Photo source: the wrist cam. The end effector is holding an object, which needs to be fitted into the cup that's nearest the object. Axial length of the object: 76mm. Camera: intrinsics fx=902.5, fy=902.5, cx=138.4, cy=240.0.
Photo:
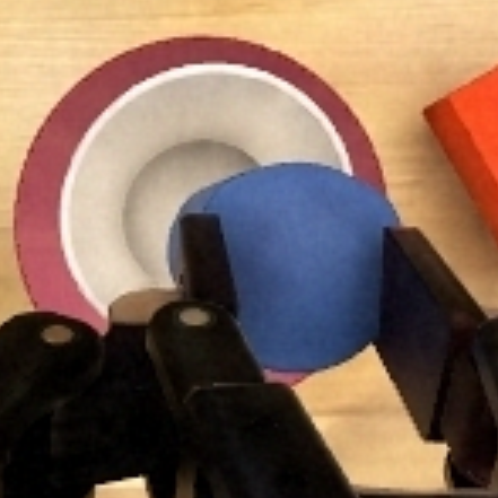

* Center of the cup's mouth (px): (206, 208)
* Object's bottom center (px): (242, 251)
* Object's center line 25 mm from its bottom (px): (259, 255)
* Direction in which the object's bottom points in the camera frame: [-0.04, -0.03, 1.00]
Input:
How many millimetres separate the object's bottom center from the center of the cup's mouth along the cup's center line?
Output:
Hard to tell when looking along the axis: about 1 to 27 mm. A look from the side would settle it.
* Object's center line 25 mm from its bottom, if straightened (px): (249, 252)
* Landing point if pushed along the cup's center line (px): (241, 250)
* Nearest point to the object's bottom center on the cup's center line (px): (206, 208)
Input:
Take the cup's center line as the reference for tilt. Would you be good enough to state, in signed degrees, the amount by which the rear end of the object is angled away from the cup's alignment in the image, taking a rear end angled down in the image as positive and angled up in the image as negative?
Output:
+2°
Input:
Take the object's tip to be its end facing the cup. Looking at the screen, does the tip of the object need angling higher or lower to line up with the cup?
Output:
Lower
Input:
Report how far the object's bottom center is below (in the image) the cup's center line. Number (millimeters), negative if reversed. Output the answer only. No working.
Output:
11.3
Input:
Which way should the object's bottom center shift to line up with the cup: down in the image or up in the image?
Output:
Up
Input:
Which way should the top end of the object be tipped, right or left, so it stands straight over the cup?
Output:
It should be tipped left.
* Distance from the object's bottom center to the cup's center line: 14.8 mm
